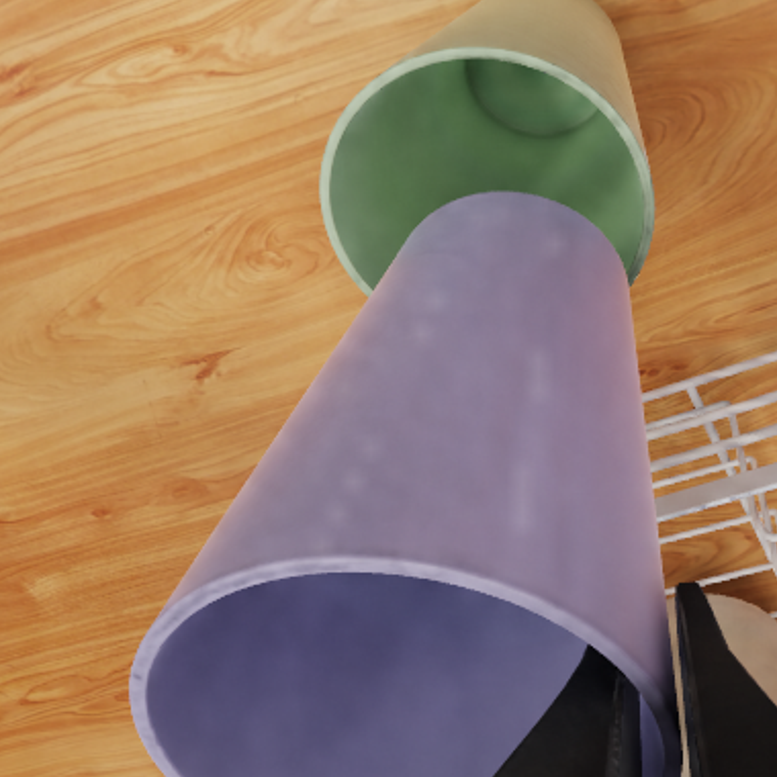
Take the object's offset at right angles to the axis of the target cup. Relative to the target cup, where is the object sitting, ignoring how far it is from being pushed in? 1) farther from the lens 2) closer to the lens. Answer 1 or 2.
1
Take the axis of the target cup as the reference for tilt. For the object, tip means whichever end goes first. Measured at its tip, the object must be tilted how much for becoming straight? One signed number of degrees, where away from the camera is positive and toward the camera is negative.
+5°
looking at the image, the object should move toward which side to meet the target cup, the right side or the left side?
the left side
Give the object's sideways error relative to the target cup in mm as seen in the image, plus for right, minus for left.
+12.9 mm
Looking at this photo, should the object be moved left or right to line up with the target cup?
It should be moved left.
